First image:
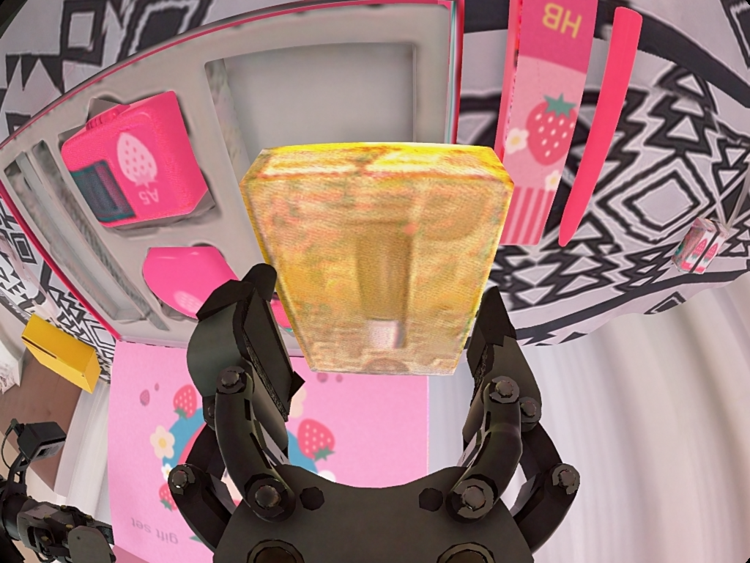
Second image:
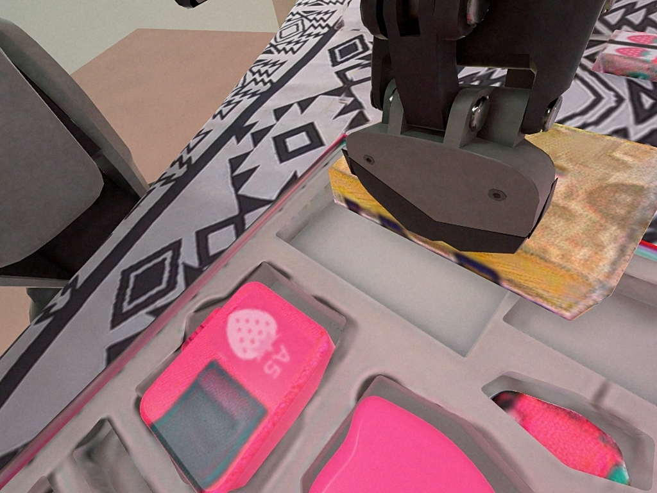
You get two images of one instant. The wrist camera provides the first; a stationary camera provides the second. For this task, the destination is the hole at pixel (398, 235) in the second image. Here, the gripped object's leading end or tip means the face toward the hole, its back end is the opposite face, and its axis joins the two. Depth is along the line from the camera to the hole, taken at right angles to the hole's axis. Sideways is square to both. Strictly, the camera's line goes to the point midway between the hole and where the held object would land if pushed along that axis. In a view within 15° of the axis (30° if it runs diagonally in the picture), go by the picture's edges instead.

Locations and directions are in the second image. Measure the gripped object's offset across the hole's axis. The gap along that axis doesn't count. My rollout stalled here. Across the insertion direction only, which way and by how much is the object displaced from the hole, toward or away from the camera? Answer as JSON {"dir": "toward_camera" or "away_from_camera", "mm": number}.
{"dir": "away_from_camera", "mm": 15}
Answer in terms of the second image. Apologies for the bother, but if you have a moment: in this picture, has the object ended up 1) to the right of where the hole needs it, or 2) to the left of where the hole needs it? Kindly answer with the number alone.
1
